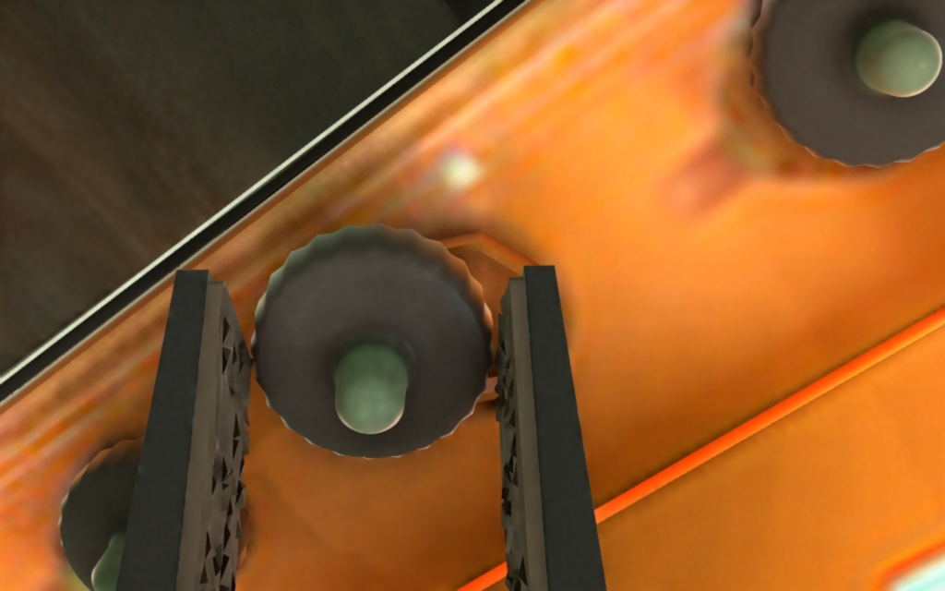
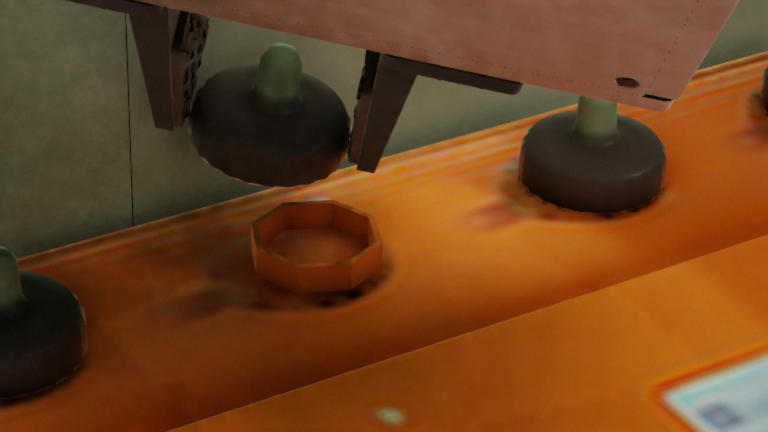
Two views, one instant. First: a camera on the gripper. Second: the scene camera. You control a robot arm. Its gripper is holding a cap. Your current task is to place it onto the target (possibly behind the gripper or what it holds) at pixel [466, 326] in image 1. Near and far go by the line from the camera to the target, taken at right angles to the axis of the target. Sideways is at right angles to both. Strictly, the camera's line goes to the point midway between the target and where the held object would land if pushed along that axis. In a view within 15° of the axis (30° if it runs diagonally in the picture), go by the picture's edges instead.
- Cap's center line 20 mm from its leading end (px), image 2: [280, 67]
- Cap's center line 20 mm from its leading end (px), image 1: [370, 396]
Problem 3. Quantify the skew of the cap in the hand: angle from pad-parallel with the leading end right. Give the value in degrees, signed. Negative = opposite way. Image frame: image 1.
0
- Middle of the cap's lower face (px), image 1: [374, 331]
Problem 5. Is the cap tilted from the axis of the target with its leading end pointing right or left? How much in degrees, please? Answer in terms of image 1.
Left, 10°
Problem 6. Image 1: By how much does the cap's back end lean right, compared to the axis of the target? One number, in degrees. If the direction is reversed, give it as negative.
+10
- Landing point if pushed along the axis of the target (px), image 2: [266, 215]
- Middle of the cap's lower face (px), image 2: [266, 142]
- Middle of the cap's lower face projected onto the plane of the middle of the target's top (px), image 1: [396, 291]
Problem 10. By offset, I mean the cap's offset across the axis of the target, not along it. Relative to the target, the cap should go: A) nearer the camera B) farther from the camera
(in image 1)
B
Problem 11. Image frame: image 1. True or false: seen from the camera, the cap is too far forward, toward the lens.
True
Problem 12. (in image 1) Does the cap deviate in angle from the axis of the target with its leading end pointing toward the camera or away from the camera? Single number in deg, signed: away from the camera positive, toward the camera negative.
-1
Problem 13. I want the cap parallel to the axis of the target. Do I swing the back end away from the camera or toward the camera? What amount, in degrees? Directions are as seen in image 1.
Toward, 1°
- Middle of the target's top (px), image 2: [316, 232]
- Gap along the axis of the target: 19.0 mm
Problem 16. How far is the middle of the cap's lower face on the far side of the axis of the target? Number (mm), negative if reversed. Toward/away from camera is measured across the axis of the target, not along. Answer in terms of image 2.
+7.4
